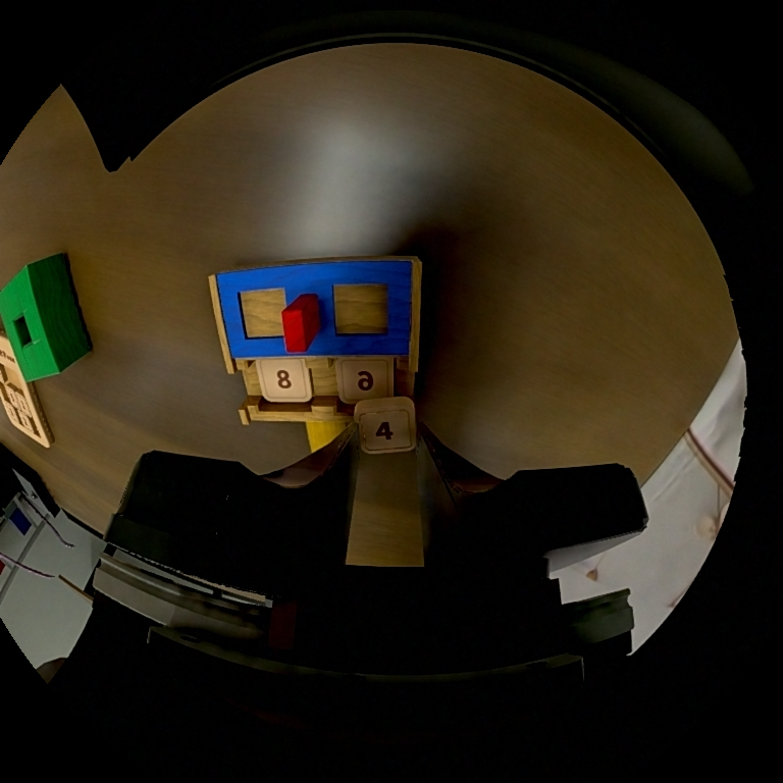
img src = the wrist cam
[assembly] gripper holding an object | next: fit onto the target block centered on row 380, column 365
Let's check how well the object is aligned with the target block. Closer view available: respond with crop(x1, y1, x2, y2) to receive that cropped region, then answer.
crop(290, 300, 460, 470)
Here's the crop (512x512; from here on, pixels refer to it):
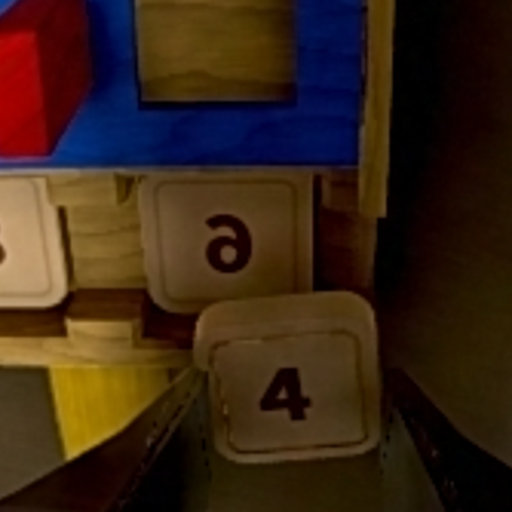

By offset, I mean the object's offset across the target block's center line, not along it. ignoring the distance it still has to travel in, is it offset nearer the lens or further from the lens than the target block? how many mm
further from the lens, 16 mm

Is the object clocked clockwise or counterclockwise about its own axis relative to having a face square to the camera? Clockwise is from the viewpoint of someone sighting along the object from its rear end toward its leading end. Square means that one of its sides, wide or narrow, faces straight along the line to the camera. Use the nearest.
Counterclockwise

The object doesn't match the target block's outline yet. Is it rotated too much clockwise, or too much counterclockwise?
It's rotated too much counterclockwise.
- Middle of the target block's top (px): [227, 243]
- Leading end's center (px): [291, 366]
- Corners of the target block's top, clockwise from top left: [133, 165], [314, 163], [314, 316], [148, 316]
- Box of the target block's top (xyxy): [133, 163, 314, 316]
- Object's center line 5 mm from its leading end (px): [291, 385]
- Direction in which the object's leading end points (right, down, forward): [0.01, -0.52, 0.86]
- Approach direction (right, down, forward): [0.00, -0.52, 0.86]
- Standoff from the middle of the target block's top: 1.0 cm
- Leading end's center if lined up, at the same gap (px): [222, 275]
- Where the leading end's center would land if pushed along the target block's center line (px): [292, 331]
